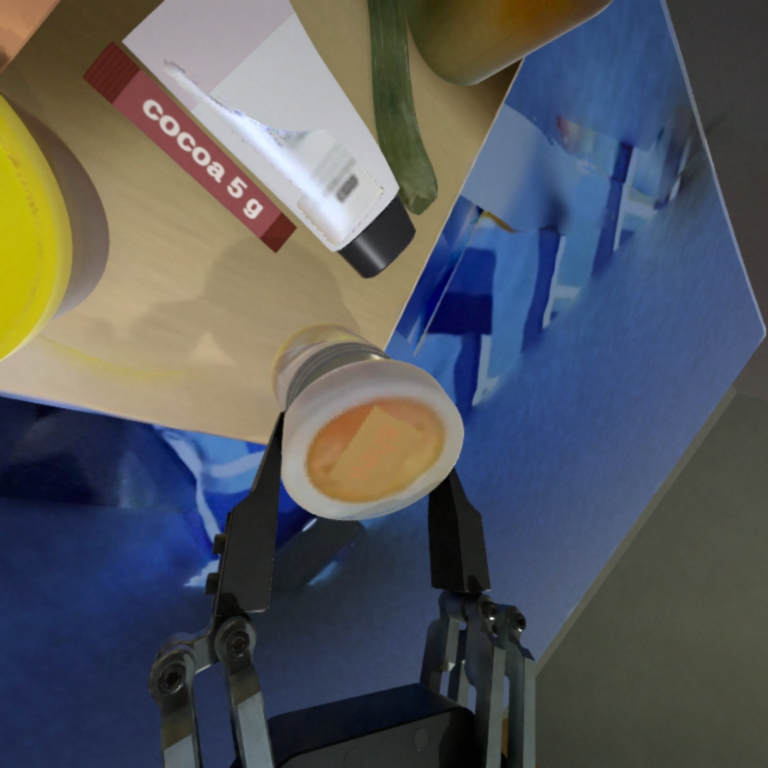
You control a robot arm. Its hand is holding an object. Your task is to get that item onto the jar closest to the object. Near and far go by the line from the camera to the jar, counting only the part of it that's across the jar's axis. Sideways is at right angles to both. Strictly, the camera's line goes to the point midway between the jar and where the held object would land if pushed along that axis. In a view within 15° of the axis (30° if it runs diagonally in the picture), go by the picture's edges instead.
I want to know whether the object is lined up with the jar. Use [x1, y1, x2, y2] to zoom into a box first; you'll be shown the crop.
[130, 250, 460, 580]
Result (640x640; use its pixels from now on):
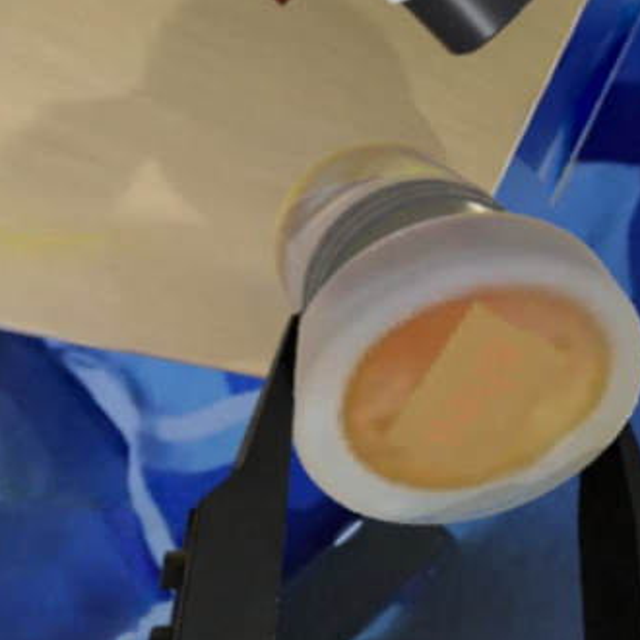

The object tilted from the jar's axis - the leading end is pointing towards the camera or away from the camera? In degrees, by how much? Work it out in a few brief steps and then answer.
Leading end at [463, 355]
10 mm back along its center line: [475, 389]
If it were straight, that would be at [483, 380]
The difference has a component of 2.1 px away from the camera
At about 3.83 px/mm, that's 2.1 / 3.83 = 0.5 mm
Its tail end leans asin(0.5 / 10) = 3° that way, so its leading end points towards the camera
Answer: Towards, 3 degrees

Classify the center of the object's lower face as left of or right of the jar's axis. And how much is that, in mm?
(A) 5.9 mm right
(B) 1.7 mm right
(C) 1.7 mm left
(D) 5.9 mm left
C

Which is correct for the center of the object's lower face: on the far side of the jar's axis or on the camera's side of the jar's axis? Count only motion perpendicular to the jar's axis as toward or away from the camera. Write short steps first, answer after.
Leading end at [463, 355], jar at [436, 311]
Gap along the axis ≈ 29.5 mm
Pushed straight on, it lands at [415, 297]
Its miss has a component of 23.8 px towards the camera
Scale that way ≈ 3.34 px/mm
Offset = 23.8 / 3.34 = 7.1 mm
Answer: Camera's side

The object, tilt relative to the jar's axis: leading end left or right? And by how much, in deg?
Right, 14 degrees

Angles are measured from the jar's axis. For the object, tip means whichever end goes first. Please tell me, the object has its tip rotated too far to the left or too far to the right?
Too far to the right.
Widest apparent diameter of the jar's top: 246 px
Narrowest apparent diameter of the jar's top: 202 px
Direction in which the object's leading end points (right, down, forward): [-0.27, -0.54, 0.80]
